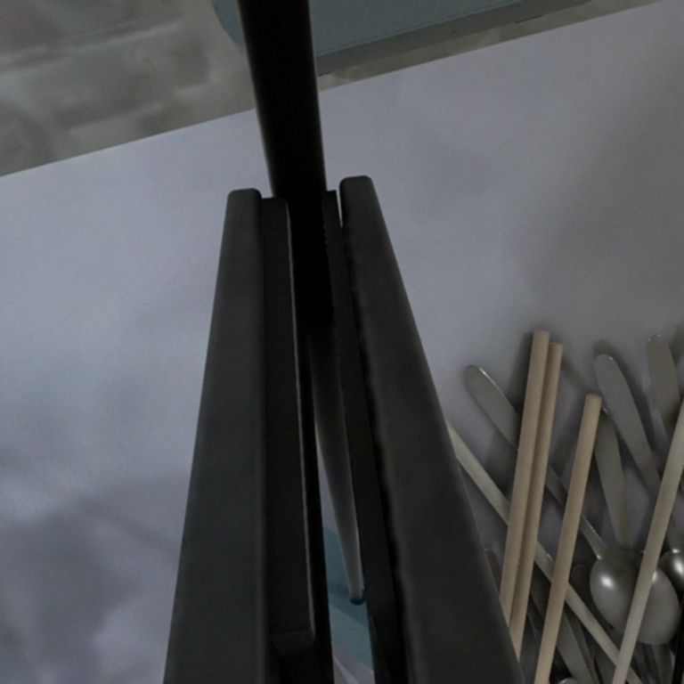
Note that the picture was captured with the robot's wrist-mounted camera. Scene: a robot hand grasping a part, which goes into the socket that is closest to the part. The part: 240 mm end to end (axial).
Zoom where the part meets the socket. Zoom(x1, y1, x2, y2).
zoom(310, 520, 410, 620)
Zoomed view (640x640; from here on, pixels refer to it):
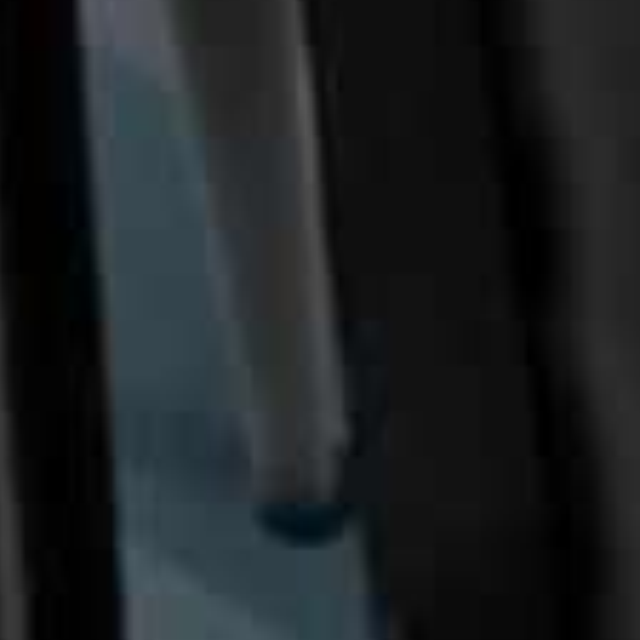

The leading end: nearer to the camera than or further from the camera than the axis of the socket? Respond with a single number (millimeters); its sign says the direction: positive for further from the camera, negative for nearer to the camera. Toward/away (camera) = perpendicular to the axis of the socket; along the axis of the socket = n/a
-0.1

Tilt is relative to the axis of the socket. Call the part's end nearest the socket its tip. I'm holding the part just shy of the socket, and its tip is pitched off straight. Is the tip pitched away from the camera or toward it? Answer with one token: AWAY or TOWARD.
AWAY
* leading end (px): (297, 480)
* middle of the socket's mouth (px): (306, 490)
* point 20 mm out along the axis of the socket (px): (286, 328)
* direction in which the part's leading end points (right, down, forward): [0.05, 0.57, 0.82]
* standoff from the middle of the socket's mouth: 1.6 mm
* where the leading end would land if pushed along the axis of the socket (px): (299, 493)
